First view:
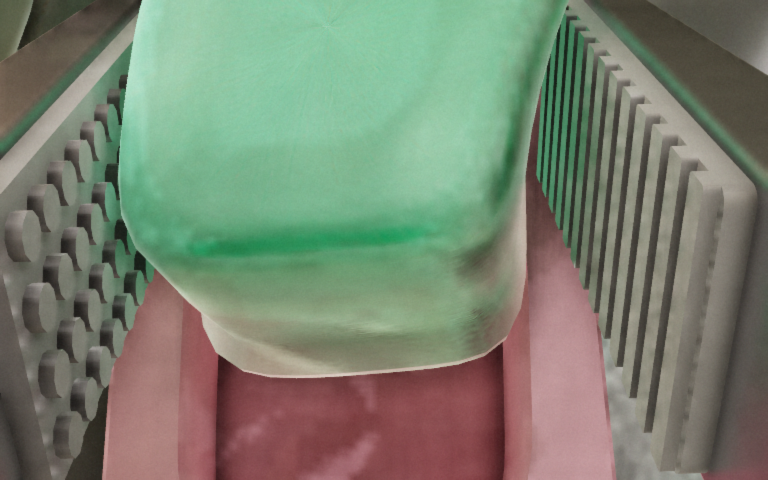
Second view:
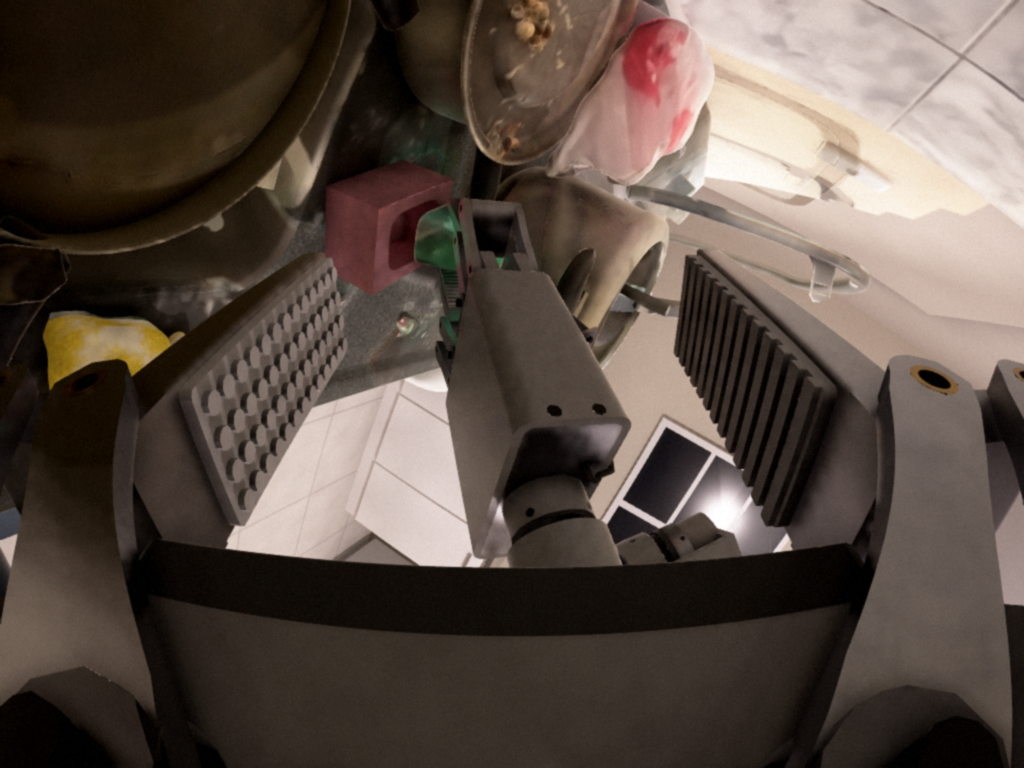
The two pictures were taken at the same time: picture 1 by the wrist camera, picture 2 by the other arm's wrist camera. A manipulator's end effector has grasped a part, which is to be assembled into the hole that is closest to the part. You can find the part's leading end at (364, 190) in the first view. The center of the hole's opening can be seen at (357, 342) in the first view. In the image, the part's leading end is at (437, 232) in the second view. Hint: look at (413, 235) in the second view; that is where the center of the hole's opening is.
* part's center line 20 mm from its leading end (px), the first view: (361, 127)
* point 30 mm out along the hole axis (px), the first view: (349, 274)
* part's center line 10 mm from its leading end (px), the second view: (448, 237)
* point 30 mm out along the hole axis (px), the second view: (450, 252)
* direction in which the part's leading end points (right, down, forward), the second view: [-0.82, -0.51, 0.27]
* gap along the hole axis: 6.4 mm
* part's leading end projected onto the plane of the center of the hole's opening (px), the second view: (430, 228)
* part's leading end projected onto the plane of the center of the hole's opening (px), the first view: (365, 208)
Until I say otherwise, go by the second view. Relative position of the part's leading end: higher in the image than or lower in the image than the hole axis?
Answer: higher
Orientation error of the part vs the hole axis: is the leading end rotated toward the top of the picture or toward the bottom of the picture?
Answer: up
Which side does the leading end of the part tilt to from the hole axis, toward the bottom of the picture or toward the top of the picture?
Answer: up
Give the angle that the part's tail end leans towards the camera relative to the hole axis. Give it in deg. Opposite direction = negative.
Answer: +2
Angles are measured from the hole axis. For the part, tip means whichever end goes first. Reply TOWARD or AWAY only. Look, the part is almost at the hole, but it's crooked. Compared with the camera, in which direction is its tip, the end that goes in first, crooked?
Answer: AWAY
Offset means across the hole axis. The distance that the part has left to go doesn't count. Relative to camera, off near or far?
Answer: Far
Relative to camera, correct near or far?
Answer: Near
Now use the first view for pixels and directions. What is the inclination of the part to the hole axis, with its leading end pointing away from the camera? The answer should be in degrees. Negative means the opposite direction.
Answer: +3
